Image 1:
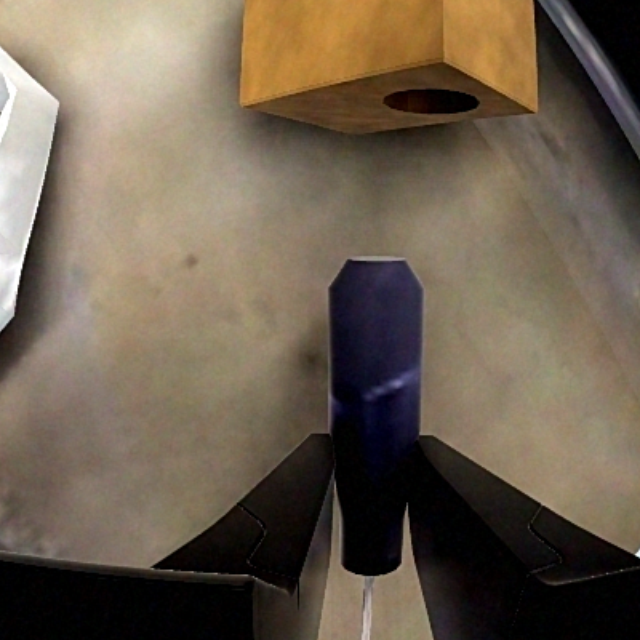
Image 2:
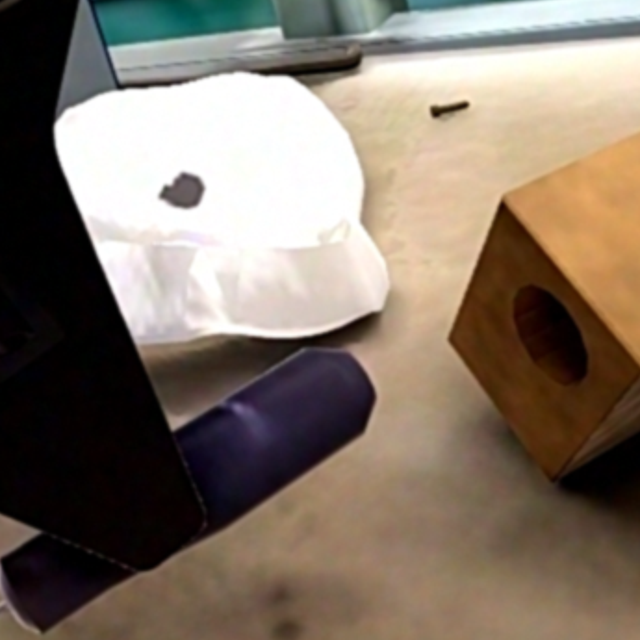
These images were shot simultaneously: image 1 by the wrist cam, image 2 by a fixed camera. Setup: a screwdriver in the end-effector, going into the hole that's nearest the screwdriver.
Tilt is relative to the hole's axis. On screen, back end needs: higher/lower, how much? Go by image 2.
Higher, 6°
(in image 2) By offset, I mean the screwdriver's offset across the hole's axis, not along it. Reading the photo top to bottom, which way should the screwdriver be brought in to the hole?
Toward the bottom
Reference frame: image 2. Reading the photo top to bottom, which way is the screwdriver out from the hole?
Toward the top
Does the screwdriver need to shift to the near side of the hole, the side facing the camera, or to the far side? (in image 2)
near
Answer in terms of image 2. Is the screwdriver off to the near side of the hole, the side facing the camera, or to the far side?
far
